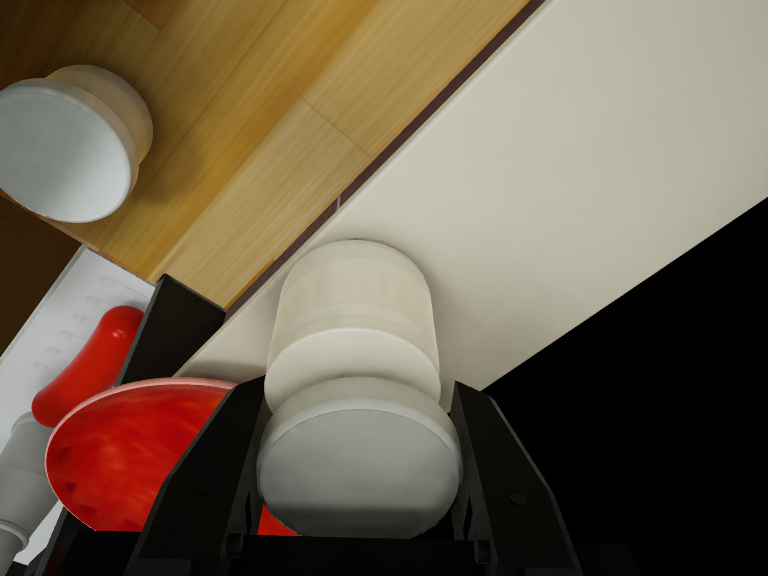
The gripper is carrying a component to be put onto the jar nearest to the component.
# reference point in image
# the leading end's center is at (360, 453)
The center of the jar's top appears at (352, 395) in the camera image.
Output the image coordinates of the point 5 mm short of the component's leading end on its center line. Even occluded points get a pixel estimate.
(360, 470)

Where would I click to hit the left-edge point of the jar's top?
(263, 394)

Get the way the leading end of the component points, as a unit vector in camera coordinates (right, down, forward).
[-0.02, -0.49, 0.87]

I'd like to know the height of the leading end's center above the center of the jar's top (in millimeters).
6

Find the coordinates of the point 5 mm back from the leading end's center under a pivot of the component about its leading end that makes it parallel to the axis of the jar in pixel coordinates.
(360, 472)

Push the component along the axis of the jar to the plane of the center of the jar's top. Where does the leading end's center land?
(361, 432)

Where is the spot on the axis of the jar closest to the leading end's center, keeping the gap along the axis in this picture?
(352, 416)

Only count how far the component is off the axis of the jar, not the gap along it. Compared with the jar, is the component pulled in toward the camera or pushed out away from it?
Pushed out

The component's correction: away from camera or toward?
Toward the camera.

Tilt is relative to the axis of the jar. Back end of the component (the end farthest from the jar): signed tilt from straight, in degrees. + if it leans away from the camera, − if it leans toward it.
-8°

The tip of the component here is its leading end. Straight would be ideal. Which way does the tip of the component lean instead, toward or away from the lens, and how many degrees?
Away from the lens, 8°
